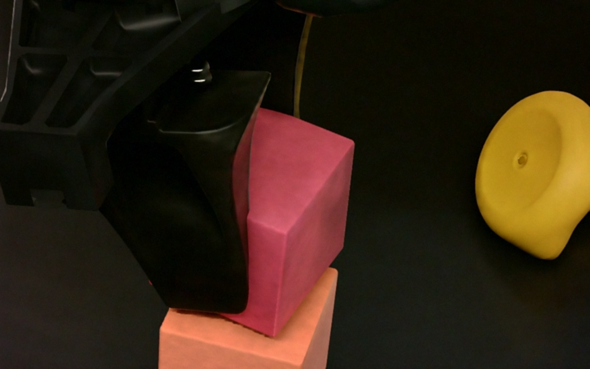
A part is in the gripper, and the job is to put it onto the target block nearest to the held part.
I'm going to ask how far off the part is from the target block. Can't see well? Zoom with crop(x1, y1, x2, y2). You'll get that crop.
crop(140, 69, 440, 369)
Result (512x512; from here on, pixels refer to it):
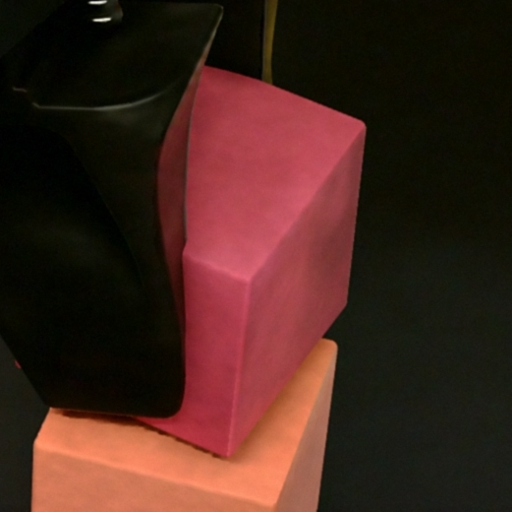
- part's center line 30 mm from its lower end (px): (193, 179)

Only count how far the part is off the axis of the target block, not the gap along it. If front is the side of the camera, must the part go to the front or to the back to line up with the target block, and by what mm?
To the front, 8.2 mm.

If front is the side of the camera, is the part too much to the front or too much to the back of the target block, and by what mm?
Too much to the back, 8.2 mm.
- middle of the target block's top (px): (189, 390)

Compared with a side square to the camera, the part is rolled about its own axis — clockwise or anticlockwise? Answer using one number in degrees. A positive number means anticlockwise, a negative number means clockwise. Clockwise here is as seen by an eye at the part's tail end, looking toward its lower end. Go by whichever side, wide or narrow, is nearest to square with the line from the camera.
-26
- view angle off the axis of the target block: 45 deg
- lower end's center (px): (183, 336)

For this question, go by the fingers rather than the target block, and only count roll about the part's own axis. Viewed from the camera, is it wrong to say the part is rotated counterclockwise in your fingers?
Yes

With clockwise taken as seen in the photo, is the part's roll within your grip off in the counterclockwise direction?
No
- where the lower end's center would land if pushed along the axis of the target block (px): (182, 349)

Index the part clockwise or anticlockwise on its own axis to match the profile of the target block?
anticlockwise
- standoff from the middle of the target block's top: 2.5 mm
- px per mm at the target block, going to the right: 7.1
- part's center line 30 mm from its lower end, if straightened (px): (195, 178)
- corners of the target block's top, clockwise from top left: (106, 281), (341, 338), (277, 507), (30, 444)
